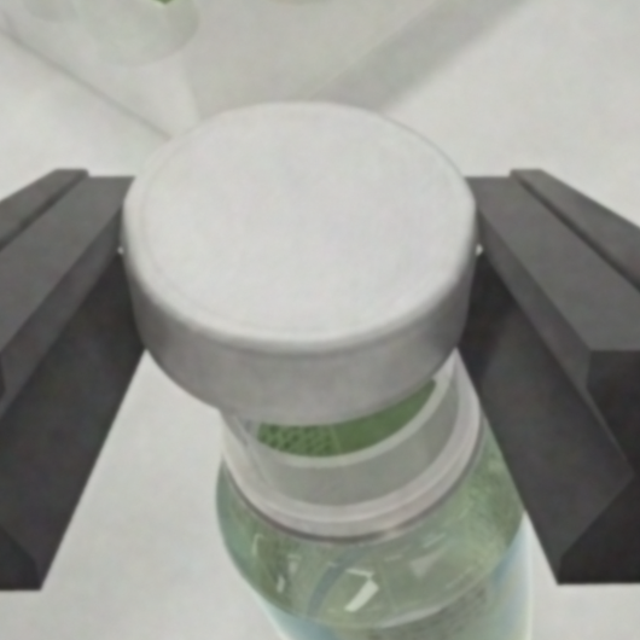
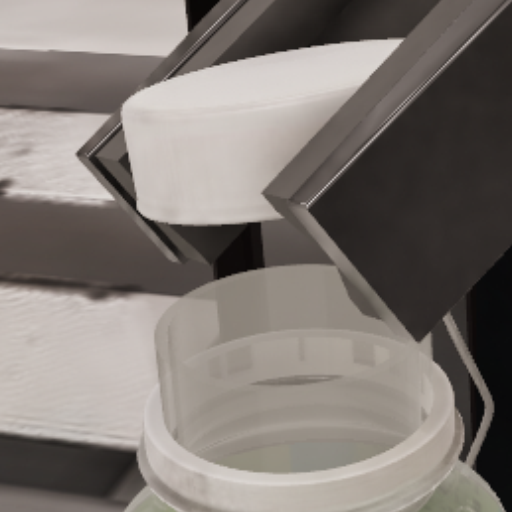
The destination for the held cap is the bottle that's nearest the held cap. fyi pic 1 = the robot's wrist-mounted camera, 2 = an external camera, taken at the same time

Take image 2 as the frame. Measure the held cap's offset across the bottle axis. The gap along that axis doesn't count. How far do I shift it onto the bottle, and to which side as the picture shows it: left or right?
3 mm to the left
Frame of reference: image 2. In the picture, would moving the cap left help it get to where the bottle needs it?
Yes
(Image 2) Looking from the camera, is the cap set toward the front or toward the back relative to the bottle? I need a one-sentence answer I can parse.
It is set toward the back.
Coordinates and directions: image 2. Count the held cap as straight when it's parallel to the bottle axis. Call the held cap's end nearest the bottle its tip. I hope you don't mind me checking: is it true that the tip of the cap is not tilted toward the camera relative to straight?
No
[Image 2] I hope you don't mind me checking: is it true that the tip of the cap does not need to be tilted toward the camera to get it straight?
Yes
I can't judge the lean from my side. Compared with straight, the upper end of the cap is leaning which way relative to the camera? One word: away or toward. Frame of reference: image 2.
away
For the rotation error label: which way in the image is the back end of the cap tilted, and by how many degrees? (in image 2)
Left, 6°
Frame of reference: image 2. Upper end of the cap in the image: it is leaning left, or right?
left
